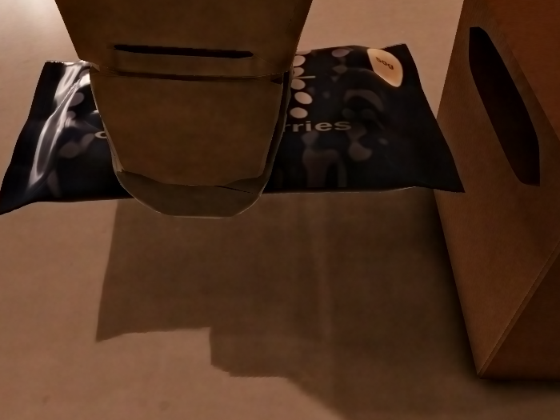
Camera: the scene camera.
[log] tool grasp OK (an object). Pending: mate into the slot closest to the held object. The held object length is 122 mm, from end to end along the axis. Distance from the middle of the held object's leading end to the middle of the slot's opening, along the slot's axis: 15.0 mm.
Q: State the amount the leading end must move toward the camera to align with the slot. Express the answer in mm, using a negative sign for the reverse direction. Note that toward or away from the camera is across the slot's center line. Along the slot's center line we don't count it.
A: +7
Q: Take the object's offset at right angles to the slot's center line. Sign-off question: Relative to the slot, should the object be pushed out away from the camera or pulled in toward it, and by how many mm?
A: In toward the camera, 7 mm
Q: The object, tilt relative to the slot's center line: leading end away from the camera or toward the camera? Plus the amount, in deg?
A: away, 5 degrees
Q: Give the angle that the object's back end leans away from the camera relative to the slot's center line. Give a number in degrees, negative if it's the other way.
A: -5
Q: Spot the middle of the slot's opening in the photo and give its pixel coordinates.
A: [497, 94]
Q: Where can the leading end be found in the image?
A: [432, 105]
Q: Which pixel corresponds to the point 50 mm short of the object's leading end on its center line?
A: [255, 112]
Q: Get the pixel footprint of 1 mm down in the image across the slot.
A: 3.9
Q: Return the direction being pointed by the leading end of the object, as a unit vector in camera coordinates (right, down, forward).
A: [1.00, -0.03, -0.04]
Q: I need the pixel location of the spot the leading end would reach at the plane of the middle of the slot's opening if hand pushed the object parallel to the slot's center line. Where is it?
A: [488, 104]
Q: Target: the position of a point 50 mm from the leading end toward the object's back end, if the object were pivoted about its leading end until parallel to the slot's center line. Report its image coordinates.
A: [256, 110]
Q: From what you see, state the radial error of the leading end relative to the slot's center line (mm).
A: 7 mm
